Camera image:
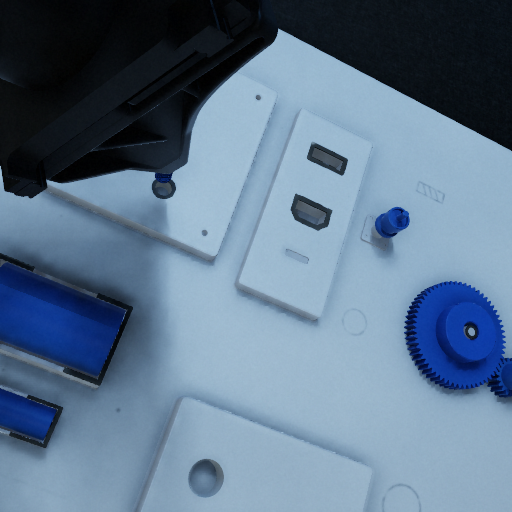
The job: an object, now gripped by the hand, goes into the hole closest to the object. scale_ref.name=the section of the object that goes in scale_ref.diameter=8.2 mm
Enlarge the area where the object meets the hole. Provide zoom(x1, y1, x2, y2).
zoom(100, 120, 200, 220)
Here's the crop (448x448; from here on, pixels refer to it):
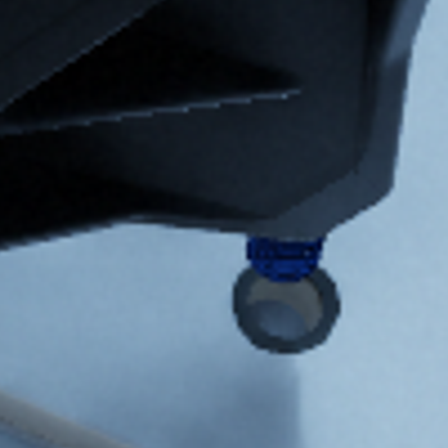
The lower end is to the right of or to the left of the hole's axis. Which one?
Left
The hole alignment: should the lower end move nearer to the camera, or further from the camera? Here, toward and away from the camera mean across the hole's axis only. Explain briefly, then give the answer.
Lower end at [283, 251], hole at [285, 303]
Gap along the axis ≈ 18.5 mm
Pushed straight in, it lands at [256, 311]
Its miss has a component of 20.1 px nearer to the camera
Scale that way ≈ 7.85 px/mm
Offset = 20.1 / 7.85 = 2.6 mm
So: Further
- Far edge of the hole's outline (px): [300, 271]
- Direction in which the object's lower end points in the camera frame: [-0.25, 0.36, 0.90]
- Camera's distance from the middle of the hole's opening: 32.7 cm
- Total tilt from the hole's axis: 6 deg
